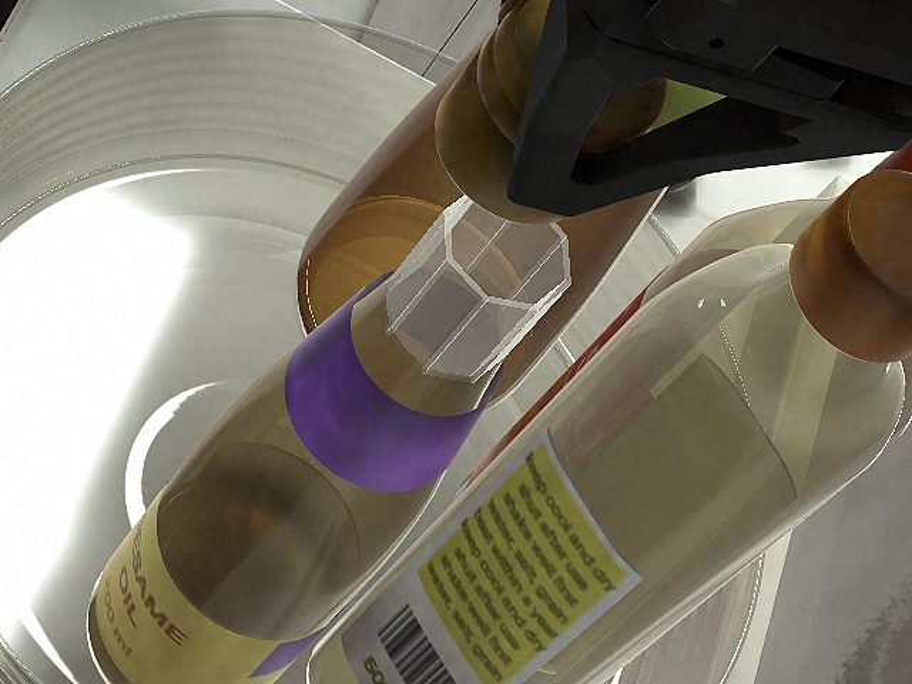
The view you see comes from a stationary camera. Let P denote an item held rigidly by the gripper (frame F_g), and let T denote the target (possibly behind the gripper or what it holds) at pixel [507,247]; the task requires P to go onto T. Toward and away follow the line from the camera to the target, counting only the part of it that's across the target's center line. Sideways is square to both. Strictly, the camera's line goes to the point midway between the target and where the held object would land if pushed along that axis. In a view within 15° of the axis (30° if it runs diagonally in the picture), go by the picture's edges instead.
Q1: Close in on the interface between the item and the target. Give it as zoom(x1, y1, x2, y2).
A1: zoom(270, 0, 700, 430)
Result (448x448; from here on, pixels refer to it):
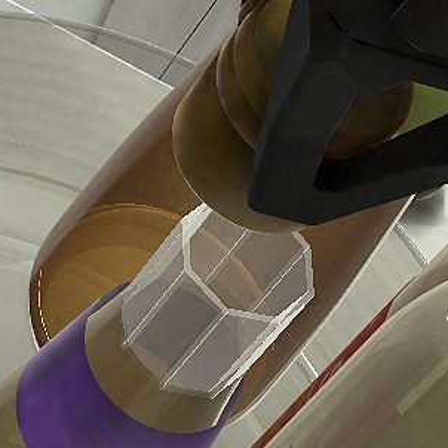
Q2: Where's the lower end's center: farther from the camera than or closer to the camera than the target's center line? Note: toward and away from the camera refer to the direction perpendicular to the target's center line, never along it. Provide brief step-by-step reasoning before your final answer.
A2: Lower end at (253, 157), target at (248, 257)
Gap along the axis ≈ 7.9 mm
Pushed straight on, it lands at (235, 179)
Its miss has a component of 52.3 px farther from the camera
Scale that way ≈ 4.04 px/mm
Offset = 52.3 / 4.04 = 12.9 mm
Answer: farther
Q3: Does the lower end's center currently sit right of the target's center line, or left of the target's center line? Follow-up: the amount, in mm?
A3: 11.2 mm left
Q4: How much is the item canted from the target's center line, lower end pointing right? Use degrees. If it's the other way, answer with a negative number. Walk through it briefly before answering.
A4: Lower end at (253, 157)
10 mm back along its center line: (276, 128)
If it were straight, that would be at (276, 128)
The difference has a component of 0.6 px right
At about 5.47 px/mm, that's 0.6 / 5.47 = 0.1 mm
Its upper end leans asin(0.1 / 10) = 1° that way, so its lower end points left
Answer: -1
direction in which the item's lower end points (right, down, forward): [-0.41, 0.46, 0.79]
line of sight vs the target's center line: 41°
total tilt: 1°
